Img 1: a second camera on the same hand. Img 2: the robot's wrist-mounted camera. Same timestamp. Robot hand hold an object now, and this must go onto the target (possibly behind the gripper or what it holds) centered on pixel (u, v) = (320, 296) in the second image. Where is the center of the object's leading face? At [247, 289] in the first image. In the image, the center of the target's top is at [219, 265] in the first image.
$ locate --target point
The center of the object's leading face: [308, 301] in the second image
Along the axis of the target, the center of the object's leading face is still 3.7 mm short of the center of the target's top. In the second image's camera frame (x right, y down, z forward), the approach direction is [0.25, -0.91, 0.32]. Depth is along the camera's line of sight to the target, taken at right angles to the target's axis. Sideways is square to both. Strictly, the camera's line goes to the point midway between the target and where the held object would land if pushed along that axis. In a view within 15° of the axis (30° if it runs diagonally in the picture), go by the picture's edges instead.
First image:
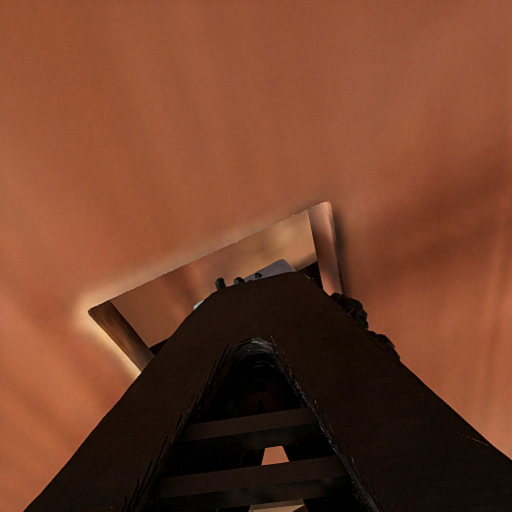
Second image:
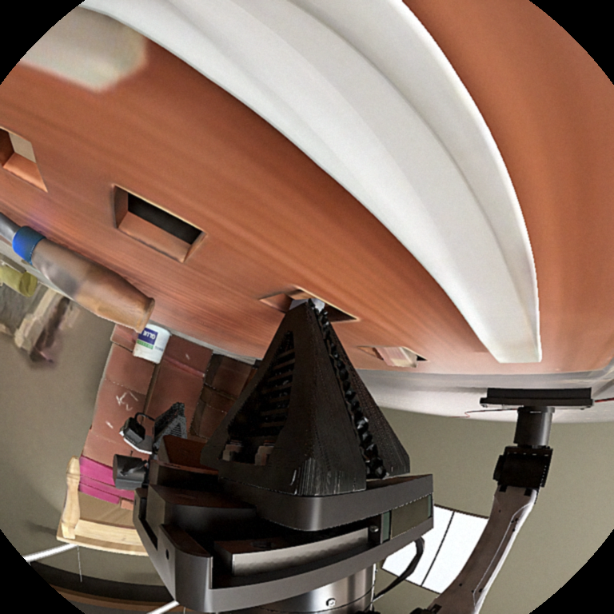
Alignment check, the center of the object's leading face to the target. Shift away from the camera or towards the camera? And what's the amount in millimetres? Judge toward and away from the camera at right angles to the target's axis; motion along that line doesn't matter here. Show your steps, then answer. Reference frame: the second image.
The second image: leading end at [308, 301], target at [320, 296]
The first image: leading end at [247, 289], target at [219, 265]
Let g be the gap along the axis, d the offset away from the second image's camera, and s the offset to the right in the second image
s ≈ -4.8 mm
In the second image it looks 3.3 mm out along the axis: 0.93 g + 0.37 d + 0.01 s = 3.3
In the first image it looks 2.4 mm across the axis (right is positive): 0.84 d - 0.55 s = 2.4
Solving: g = 3.7 mm, d = -0.3 mm
Answer: away, 0.3 mm
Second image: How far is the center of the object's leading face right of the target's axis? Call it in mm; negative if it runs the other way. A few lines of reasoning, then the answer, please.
Leading end at [308, 301], target at [320, 296]
Gap along the axis ≈ 3.7 mm
Pushed straight on, it lands at [310, 293]
Its miss has a component of 10.2 px left
Scale that way ≈ 2.13 px/mm
Offset = 10.2 / 2.13 = 4.8 mm
Answer: -4.8
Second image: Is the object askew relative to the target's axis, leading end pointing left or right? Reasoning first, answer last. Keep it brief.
Leading end at [308, 301]
10 mm back along its center line: [302, 321]
If it were straight, that would be at [303, 321]
The difference has a component of 1.4 px left
At about 2.21 px/mm, that's 1.4 / 2.21 = 0.6 mm
Its back end leans asin(0.6 / 10) = 3° that way, so its leading end points right
Answer: right
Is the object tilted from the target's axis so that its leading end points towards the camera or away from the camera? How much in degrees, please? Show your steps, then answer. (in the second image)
Leading end at [308, 301]
10 mm back along its center line: [302, 321]
If it were straight, that would be at [303, 321]
The difference has a component of 0.4 px away from the camera
At about 0.59 px/mm, that's 0.4 / 0.59 = 0.7 mm
Its back end leans asin(0.7 / 10) = 4° that way, so its leading end points towards the camera
Answer: towards, 4°
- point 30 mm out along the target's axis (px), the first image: [291, 415]
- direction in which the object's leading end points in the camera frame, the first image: [-0.41, -0.46, 0.79]
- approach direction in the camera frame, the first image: [-0.33, -0.49, 0.81]
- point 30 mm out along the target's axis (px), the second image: [304, 358]
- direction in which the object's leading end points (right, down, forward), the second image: [0.32, -0.91, 0.25]
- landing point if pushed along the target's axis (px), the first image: [240, 277]
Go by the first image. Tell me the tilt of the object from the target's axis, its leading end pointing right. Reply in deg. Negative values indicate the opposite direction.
-5
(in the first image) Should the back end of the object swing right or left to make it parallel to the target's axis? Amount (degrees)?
left, 5°
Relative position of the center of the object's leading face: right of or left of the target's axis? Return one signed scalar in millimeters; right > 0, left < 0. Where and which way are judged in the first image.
2.3
